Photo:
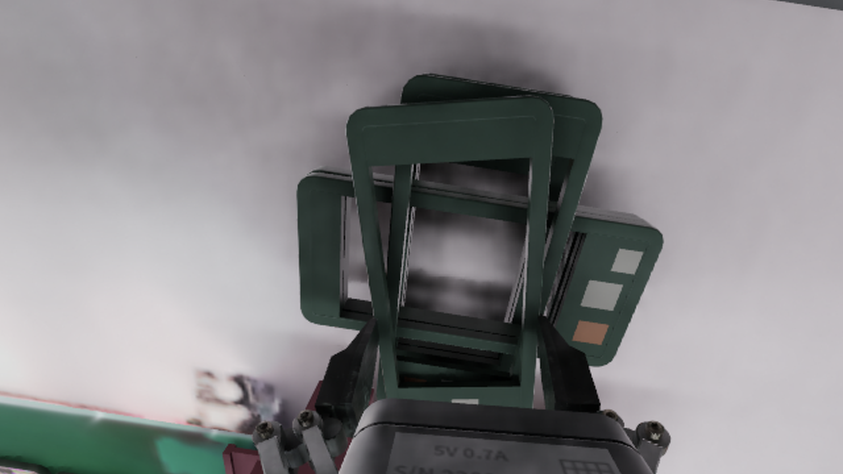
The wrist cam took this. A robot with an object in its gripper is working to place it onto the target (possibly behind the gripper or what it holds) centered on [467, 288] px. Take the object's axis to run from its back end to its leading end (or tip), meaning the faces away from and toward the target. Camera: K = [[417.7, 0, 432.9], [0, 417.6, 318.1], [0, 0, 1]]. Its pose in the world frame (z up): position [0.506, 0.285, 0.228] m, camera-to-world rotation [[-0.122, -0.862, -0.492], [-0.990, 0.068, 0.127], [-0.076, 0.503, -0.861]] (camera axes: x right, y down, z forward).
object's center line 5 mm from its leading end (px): [455, 303]
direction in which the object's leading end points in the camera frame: [0.06, -0.50, 0.86]
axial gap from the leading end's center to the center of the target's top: 1.1 mm
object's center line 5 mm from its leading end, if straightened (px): [455, 303]
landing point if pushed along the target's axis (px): [455, 297]
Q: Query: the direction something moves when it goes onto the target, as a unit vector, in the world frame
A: [0.00, 0.00, -1.00]
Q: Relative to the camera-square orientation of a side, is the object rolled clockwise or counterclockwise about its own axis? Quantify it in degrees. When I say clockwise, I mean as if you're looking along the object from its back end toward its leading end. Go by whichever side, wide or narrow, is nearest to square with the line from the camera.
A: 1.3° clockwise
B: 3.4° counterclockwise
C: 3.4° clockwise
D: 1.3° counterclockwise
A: B
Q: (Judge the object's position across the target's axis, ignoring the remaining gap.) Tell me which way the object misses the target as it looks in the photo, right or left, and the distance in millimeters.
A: Left, 5.4 millimeters
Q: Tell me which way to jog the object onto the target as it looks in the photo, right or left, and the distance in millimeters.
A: Right, 5.4 millimeters
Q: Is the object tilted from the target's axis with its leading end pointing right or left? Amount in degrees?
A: 1.1° left
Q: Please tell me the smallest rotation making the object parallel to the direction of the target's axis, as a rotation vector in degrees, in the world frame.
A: [-1, 0, 0]
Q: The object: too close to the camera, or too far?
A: Too far
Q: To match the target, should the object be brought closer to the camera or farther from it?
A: Closer
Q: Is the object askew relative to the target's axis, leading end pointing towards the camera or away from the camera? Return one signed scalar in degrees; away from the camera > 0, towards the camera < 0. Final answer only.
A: 0.3
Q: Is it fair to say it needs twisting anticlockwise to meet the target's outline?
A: No
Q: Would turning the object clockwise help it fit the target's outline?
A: Yes.
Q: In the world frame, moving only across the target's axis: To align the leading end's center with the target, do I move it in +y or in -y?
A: -y
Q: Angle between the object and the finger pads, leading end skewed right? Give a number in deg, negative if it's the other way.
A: -0.1
